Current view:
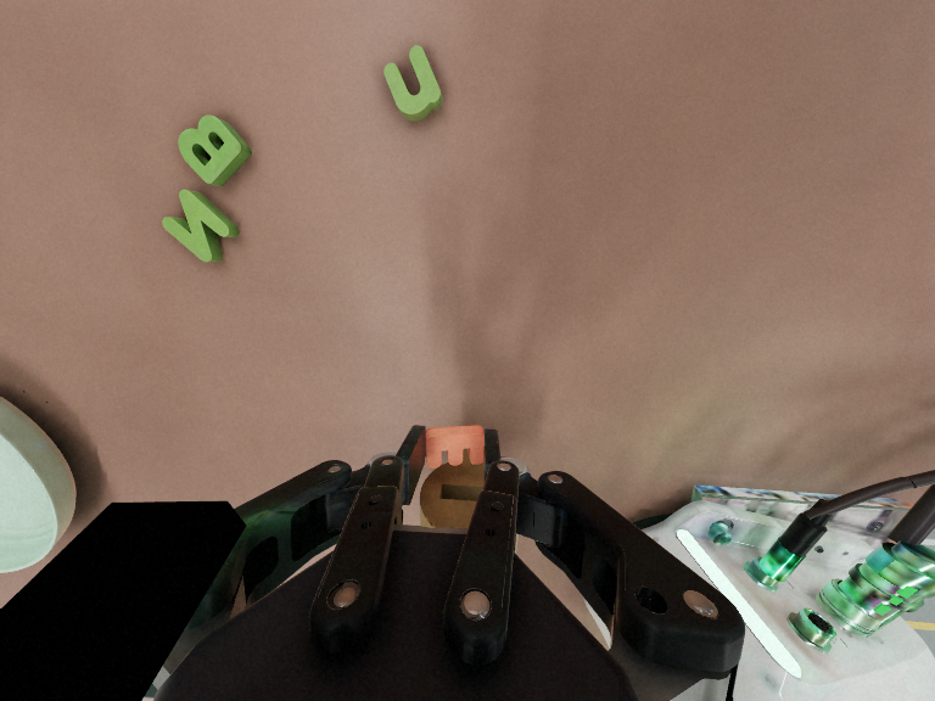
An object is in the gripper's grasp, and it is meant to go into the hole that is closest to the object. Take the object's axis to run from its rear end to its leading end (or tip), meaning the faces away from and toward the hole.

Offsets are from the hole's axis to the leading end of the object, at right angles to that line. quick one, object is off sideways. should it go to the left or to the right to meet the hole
to the right
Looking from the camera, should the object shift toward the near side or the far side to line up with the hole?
Near side
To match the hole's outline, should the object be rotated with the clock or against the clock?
with
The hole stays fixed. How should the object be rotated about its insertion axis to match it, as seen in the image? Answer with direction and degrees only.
clockwise 11 degrees
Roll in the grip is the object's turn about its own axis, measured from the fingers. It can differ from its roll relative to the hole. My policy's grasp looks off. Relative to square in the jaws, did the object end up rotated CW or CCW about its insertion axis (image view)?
CCW
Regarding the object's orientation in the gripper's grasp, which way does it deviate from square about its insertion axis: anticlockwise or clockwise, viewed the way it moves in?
Anticlockwise
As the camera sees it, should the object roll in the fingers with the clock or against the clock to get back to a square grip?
with the clock
